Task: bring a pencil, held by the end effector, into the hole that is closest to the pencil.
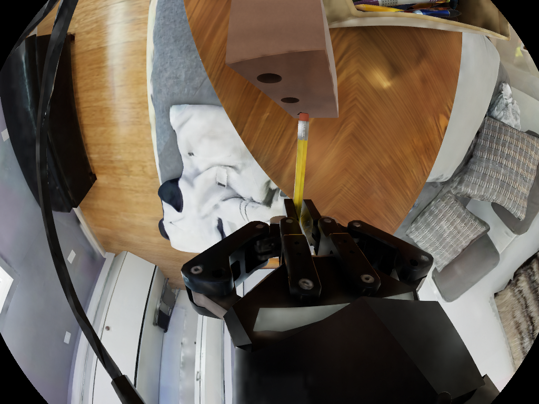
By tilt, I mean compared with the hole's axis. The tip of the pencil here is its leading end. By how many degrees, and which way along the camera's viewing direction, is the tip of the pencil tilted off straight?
17° toward the camera

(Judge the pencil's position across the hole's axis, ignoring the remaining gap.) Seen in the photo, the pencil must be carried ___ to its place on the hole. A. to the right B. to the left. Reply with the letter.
B

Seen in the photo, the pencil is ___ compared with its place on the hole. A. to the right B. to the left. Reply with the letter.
A

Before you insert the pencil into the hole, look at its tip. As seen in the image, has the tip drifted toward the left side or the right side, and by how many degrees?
The right side, 3 degrees
